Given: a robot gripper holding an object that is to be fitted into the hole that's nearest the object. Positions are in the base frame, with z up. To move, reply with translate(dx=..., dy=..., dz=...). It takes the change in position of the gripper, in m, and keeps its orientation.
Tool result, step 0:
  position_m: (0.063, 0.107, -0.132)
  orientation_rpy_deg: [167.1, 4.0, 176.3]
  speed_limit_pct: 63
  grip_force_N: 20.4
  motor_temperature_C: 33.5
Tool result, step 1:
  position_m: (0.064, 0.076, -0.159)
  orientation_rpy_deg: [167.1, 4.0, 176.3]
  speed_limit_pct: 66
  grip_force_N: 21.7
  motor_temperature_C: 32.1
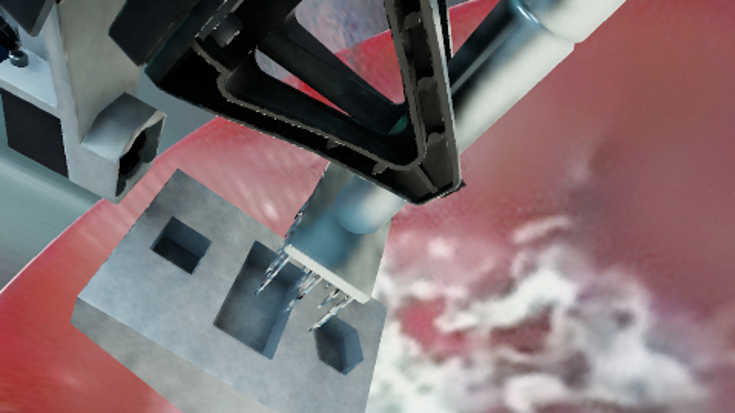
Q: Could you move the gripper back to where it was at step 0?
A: translate(dx=-0.001, dy=0.031, dz=0.027)

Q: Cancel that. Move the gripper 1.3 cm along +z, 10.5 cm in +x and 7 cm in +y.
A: translate(dx=0.105, dy=0.070, dz=0.013)

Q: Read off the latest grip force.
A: 21.7 N
